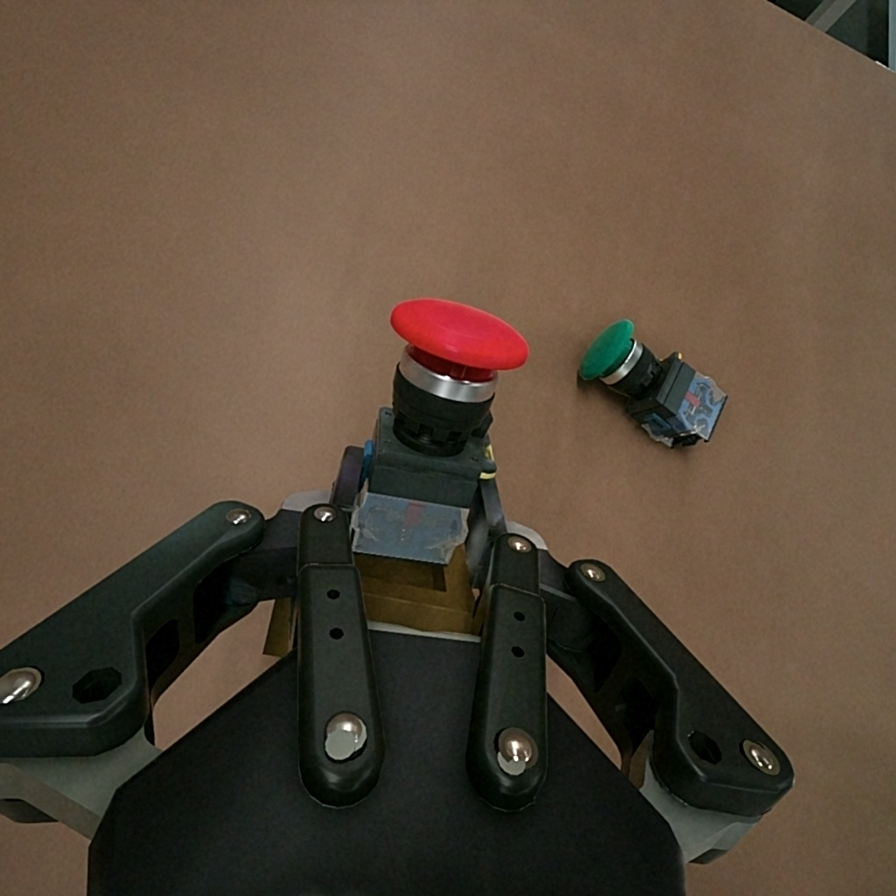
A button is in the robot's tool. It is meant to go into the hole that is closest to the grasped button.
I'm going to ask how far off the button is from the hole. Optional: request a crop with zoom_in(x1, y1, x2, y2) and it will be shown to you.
zoom_in(230, 290, 640, 700)
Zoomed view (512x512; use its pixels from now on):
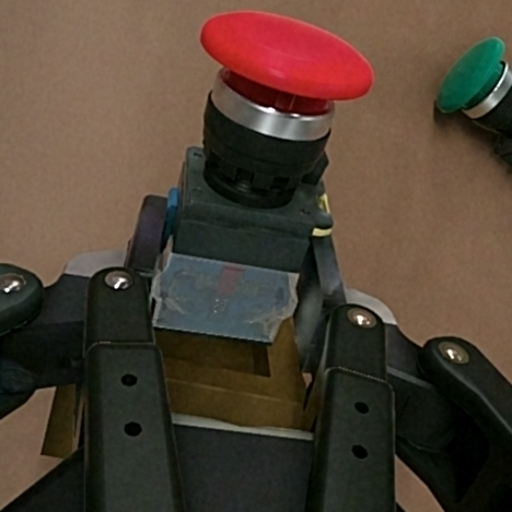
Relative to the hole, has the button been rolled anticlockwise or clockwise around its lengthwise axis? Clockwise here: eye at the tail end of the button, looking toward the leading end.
anticlockwise
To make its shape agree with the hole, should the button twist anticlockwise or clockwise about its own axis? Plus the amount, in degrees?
3.0 degrees clockwise
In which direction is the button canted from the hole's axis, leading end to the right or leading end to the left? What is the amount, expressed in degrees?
0.4 degrees right
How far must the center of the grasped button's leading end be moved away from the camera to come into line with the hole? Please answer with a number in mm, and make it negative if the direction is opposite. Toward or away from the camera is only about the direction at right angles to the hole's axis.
3
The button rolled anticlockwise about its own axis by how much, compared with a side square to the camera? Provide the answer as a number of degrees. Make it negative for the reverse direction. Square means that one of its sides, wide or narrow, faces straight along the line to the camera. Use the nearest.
12.3
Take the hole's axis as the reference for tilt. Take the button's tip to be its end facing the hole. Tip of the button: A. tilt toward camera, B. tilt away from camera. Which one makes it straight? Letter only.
A
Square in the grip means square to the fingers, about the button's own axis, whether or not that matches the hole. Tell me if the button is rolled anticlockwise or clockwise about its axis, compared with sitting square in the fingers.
anticlockwise
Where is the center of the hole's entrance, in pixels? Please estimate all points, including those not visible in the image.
(203, 329)
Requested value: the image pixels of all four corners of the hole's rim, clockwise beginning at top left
(143, 286), (261, 312), (271, 377), (130, 350)
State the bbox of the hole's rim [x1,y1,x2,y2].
[130, 286, 271, 377]
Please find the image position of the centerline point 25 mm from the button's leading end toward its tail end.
(232, 234)
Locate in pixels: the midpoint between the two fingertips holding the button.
(230, 234)
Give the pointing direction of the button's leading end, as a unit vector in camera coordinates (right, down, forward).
[-0.28, 0.83, 0.49]
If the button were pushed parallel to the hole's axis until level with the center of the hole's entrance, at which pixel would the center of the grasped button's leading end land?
(201, 334)
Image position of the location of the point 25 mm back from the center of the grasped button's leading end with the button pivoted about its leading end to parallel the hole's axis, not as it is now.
(235, 227)
